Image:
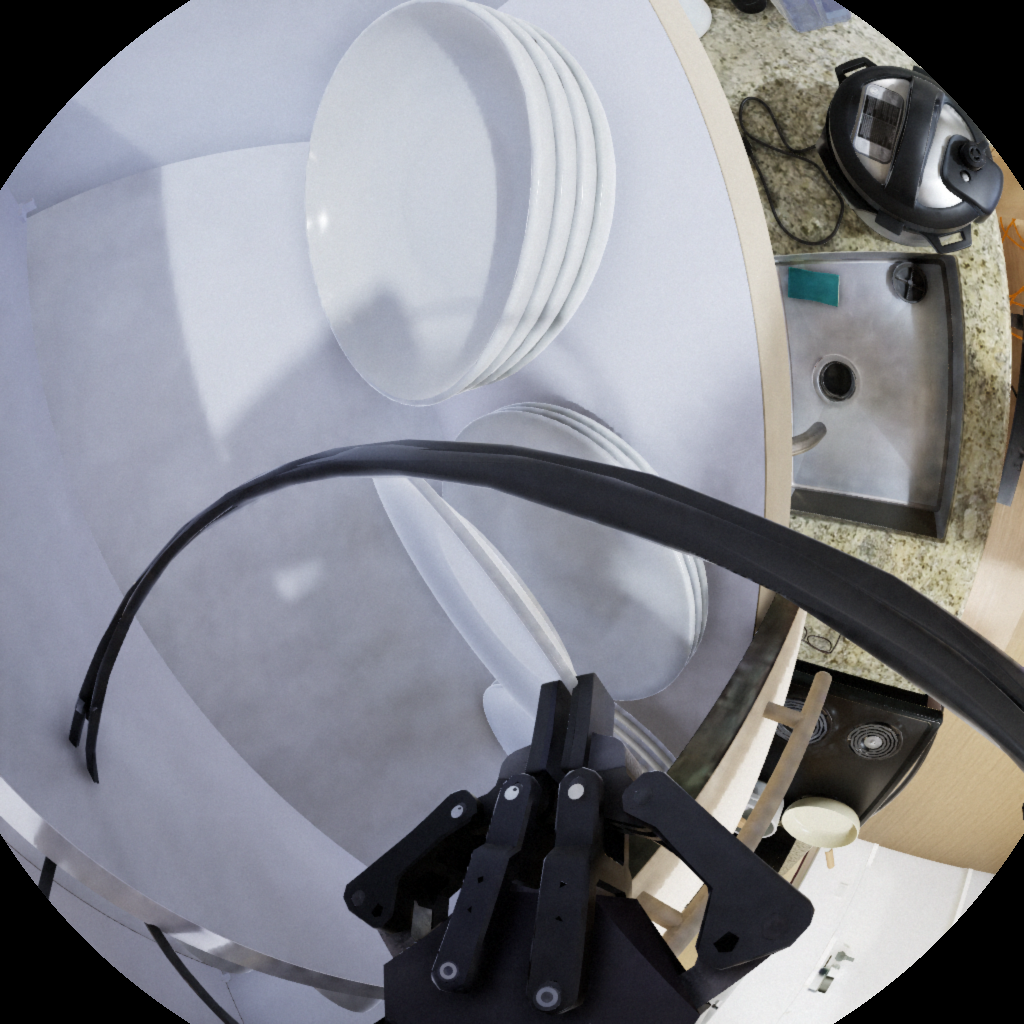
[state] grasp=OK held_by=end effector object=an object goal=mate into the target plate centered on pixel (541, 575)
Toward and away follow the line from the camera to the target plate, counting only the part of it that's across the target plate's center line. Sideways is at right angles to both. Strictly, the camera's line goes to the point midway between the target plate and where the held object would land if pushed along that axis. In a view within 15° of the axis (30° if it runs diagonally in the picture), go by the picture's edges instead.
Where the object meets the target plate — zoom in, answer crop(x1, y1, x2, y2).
crop(370, 250, 870, 750)
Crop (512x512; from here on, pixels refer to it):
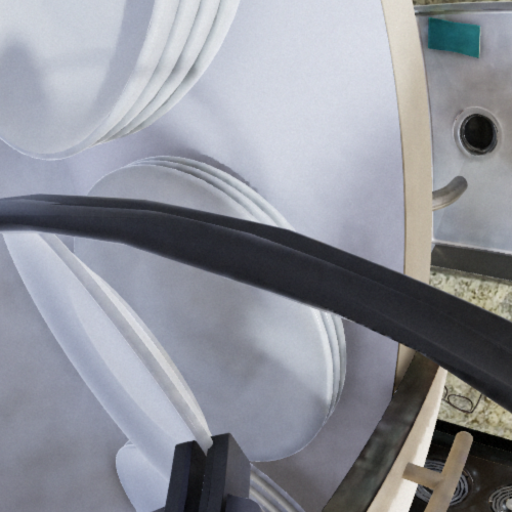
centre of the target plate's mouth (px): [175, 332]
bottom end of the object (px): [134, 360]
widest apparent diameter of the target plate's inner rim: 322 px
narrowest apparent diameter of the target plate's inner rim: 188 px
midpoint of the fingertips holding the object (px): [213, 454]
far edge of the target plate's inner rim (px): [122, 370]
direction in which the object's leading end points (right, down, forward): [0.78, -0.52, 0.34]
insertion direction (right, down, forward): [0.72, -0.42, 0.55]
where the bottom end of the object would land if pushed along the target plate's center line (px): [185, 323]
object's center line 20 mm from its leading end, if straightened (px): [107, 379]

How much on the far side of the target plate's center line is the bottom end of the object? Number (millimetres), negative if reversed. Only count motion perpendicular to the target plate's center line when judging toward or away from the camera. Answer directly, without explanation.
-15

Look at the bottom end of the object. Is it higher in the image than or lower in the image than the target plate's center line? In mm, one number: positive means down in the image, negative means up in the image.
-1

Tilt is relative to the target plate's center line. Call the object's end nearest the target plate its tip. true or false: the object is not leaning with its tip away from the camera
true

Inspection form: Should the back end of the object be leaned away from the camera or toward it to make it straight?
The back end should be leaned 14° toward the camera.
